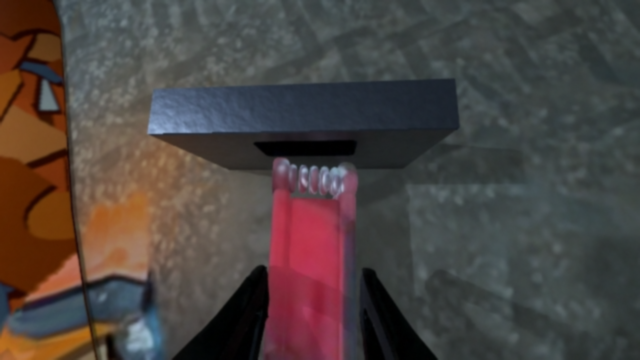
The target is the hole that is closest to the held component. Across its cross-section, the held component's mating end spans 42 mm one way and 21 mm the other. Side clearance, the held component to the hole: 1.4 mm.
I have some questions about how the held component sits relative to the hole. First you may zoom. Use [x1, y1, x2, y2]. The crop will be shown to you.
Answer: [130, 60, 430, 360]
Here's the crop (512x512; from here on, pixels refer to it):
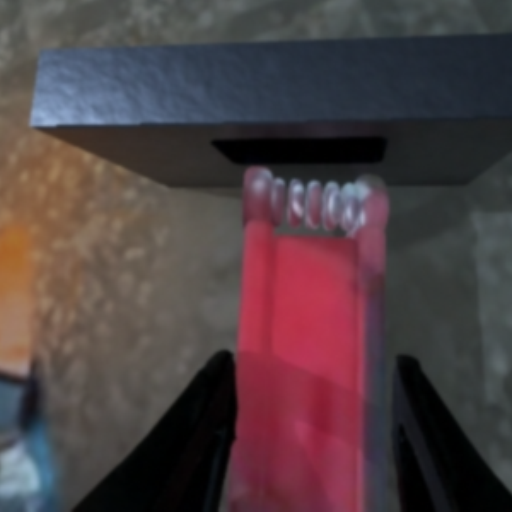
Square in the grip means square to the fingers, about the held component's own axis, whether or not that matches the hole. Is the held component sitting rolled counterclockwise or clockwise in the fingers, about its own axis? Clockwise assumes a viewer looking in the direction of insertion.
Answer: Clockwise
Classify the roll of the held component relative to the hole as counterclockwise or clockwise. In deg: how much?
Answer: 15 deg clockwise
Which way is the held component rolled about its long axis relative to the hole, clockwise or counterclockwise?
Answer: Clockwise
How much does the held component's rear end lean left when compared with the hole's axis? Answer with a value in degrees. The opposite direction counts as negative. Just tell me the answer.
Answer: +1
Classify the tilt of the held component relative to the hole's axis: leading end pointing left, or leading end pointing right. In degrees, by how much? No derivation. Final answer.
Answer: 1 deg right
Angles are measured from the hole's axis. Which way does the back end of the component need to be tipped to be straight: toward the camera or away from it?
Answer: The back end needs to be tipped away from the camera.
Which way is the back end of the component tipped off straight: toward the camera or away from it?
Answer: The back end is tipped toward the camera.
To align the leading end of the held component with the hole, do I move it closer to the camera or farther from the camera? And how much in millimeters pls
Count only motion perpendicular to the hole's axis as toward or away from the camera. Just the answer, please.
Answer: 14 mm closer
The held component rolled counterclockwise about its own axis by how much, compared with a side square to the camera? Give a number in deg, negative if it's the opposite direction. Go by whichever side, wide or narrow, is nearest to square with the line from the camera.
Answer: -9
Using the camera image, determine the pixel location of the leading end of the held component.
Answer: [314, 171]
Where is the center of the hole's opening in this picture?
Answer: [302, 152]
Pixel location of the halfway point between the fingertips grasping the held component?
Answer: [314, 369]
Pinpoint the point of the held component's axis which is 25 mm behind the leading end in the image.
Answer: [312, 253]
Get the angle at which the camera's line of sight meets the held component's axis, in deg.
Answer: 74
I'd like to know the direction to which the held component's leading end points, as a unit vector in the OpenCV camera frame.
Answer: [0.02, -0.98, 0.19]
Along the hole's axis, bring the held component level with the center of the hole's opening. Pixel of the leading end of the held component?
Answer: [314, 166]
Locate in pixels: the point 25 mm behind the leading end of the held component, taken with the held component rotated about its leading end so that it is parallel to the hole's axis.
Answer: [313, 253]
